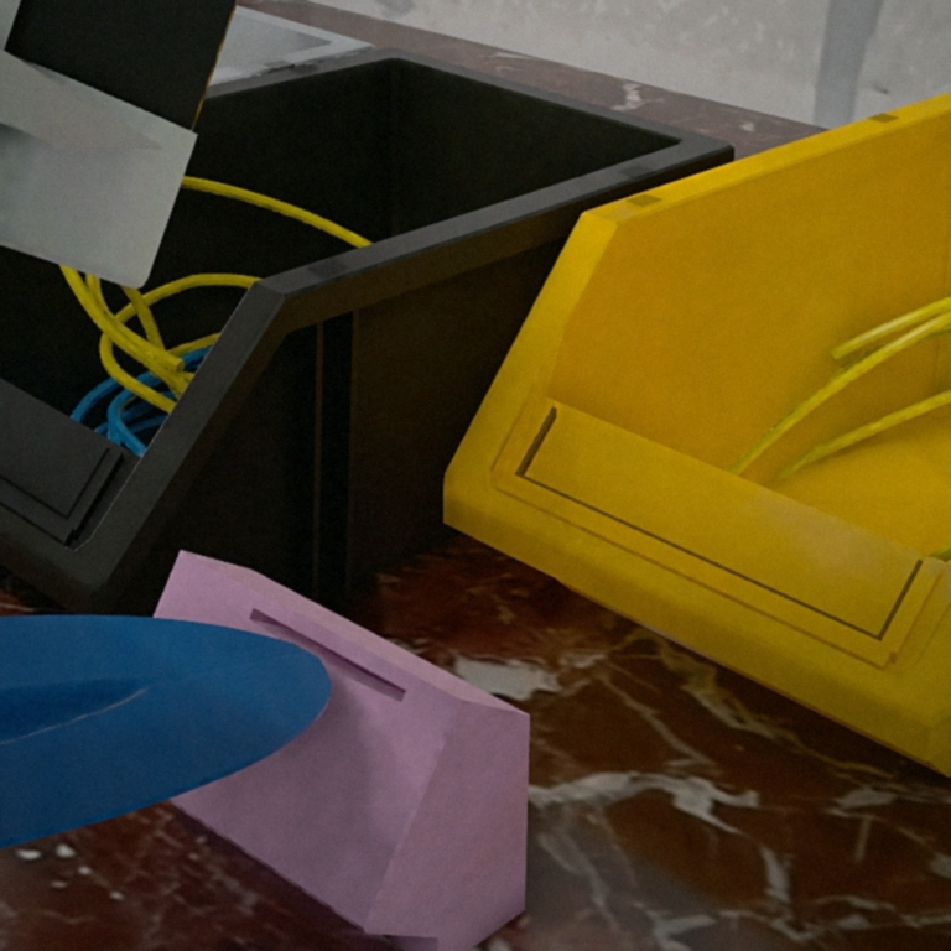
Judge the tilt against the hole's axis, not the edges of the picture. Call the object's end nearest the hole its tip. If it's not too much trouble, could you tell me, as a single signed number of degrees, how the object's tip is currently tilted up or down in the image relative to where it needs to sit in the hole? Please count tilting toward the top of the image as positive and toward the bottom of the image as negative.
+18.3°

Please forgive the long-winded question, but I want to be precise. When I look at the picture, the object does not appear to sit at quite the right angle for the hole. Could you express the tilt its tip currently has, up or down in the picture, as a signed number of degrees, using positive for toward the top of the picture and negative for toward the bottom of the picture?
+18.3°

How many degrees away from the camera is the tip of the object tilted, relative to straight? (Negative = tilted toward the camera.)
-4.6°
